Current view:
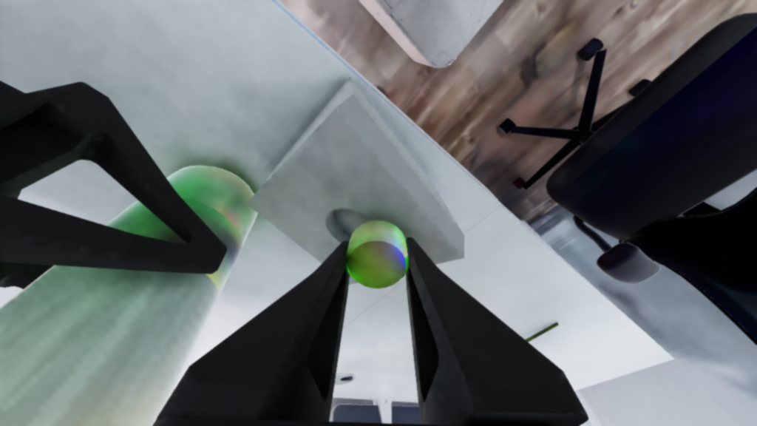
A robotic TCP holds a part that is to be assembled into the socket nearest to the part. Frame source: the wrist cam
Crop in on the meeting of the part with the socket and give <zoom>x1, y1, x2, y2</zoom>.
<zoom>280, 140, 470, 330</zoom>
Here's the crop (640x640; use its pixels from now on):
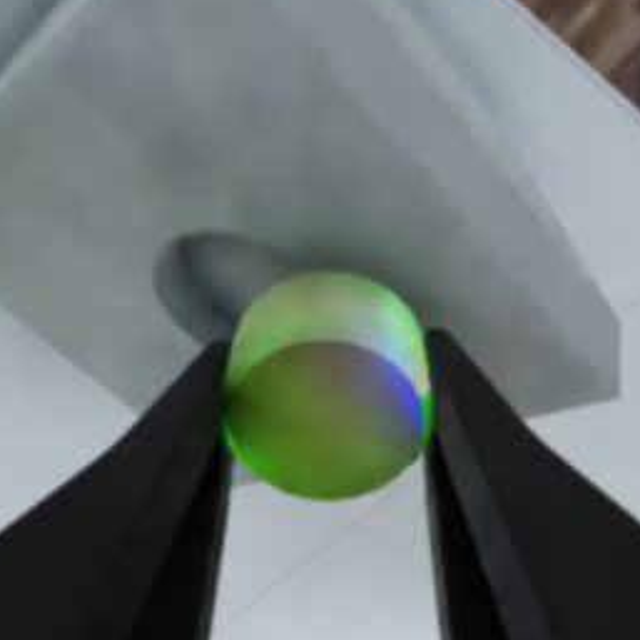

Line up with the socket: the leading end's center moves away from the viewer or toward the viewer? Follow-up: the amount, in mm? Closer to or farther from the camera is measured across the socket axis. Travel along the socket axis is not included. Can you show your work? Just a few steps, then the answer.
Leading end at [328, 357], socket at [243, 305]
Gap along the axis ≈ 9.5 mm
Pushed straight in, it lands at [344, 314]
Its miss has a component of 31.8 px toward the viewer
Scale that way ≈ 3.68 px/mm
Offset = 31.8 / 3.68 = 8.6 mm
Final answer: 8.6 mm away

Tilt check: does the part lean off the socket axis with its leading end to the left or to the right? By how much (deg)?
7° left

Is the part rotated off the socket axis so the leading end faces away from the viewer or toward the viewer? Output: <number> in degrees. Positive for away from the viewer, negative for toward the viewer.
23

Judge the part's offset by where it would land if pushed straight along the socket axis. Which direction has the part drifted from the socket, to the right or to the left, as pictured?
It has drifted to the right.

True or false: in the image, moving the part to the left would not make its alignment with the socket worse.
True
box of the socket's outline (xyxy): [152, 229, 338, 369]
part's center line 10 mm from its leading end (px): [327, 394]
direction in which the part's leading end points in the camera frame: [0.02, -0.40, 0.91]
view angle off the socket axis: 52°
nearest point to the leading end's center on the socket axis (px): [223, 346]
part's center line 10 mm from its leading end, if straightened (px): [310, 409]
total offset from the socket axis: 18.6 mm
